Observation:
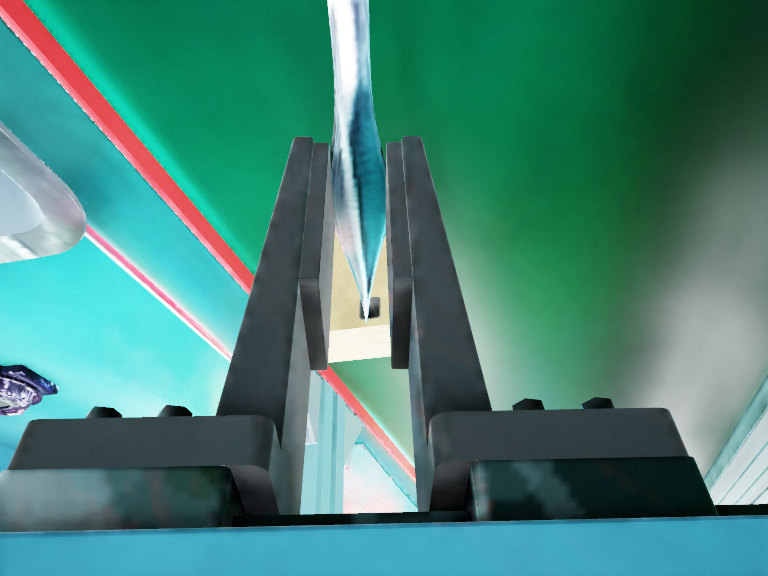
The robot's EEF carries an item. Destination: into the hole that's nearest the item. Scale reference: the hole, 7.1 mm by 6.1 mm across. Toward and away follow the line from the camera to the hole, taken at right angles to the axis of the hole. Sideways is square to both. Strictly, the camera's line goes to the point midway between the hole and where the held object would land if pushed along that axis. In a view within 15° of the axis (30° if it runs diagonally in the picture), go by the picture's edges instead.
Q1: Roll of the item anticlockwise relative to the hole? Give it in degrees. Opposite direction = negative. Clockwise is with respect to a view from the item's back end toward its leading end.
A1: 11
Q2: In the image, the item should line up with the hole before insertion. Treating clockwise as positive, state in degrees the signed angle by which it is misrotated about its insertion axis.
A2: -11°
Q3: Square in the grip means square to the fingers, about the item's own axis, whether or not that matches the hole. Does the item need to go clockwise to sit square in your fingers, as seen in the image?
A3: Yes
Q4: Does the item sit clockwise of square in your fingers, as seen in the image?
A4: No
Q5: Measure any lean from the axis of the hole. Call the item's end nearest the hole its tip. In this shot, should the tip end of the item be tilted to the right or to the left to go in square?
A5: It should be tilted to the right.
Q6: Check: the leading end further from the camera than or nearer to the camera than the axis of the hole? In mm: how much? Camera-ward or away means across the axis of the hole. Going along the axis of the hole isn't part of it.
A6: Nearer, 7.9 mm
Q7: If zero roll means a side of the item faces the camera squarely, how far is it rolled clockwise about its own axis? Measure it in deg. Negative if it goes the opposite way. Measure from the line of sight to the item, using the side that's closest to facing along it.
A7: -8
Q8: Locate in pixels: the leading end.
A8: [366, 318]
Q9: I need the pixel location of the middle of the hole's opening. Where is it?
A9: [369, 308]
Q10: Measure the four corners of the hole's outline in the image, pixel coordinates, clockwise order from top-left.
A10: [360, 299], [379, 297], [379, 316], [360, 319]
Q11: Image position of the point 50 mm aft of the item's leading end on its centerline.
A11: [359, 206]
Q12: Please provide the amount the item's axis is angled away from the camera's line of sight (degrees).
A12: 31°
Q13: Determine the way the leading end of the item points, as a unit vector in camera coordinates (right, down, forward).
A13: [0.00, 0.55, 0.83]
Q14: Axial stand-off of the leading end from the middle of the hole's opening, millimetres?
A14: 7.8 mm
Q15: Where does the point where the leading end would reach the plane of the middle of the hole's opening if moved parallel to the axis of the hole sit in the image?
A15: [372, 331]
